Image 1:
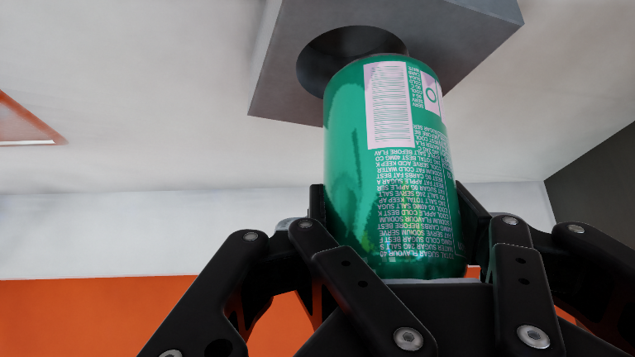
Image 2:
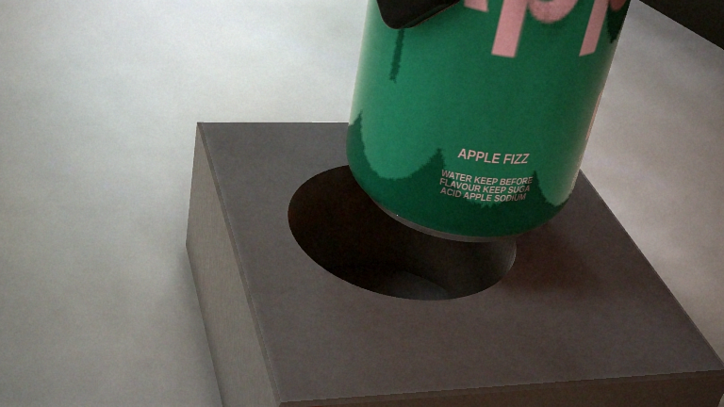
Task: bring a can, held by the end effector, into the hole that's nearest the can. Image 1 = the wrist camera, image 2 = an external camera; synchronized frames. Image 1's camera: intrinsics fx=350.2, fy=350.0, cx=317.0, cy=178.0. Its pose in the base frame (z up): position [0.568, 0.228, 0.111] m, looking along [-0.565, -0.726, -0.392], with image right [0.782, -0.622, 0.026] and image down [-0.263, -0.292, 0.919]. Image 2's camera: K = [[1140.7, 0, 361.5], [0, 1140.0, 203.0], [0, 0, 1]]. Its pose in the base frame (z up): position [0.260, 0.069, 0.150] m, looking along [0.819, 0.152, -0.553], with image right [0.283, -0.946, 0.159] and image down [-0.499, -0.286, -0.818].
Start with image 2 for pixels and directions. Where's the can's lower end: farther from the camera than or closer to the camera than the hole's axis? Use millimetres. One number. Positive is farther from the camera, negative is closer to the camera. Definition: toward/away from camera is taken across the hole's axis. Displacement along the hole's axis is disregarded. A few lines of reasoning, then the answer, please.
Image 2: leading end at (453, 185), hole at (402, 226)
Image 1: leading end at (379, 85), hole at (351, 69)
Let g be the gap along the axis, d the offset away from image 2's camera, and s the offset to the right in image 2
s ≈ 10.2 mm
In image 2 it looks 12.7 mm out along the axis: 0.83 g + 0.56 d - 0.01 s = 12.7
In image 1 it looks 9.0 mm out along the axis: 0.77 g - 0.39 d + 0.51 s = 9.0
Solving: g = 9.4 mm, d = 8.9 mm
=> 8.9
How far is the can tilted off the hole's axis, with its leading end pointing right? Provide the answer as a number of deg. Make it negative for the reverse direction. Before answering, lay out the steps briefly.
Leading end at (453, 185)
30 mm back along its center line: (477, 82)
If it were straight, that would be at (479, 81)
The difference has a component of 1.7 px left
At about 4.22 px/mm, that's 1.7 / 4.22 = 0.4 mm
Its rear end leans asin(0.4 / 30) = 1° that way, so its leading end points right
=> 1
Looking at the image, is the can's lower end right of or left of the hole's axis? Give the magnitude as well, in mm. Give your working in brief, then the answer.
Leading end at (453, 185), hole at (402, 226)
Gap along the axis ≈ 9.4 mm
Pushed straight in, it lands at (446, 216)
Its miss has a component of 40.2 px right
Scale that way ≈ 3.95 px/mm
Offset = 40.2 / 3.95 = 10.2 mm
=> 10.2 mm right
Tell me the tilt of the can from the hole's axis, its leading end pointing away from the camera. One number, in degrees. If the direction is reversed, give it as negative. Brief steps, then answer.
If it were straight, the can would be seen about 58° from end-on
It's seen about 57° from end-on
Its rear end leans 58 - 57 = 1° closer to the camera, so its leading end points farther from the camera
=> 1
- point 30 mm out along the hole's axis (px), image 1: (355, 119)
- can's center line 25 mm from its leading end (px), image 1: (382, 127)
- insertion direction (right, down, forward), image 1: [-0.03, -0.92, 0.39]
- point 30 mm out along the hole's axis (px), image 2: (425, 123)
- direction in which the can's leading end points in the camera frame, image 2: [-0.14, 0.80, 0.58]
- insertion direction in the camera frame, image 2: [-0.16, 0.82, 0.55]
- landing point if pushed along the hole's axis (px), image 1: (377, 70)
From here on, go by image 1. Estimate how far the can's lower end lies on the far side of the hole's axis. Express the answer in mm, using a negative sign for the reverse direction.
3.3
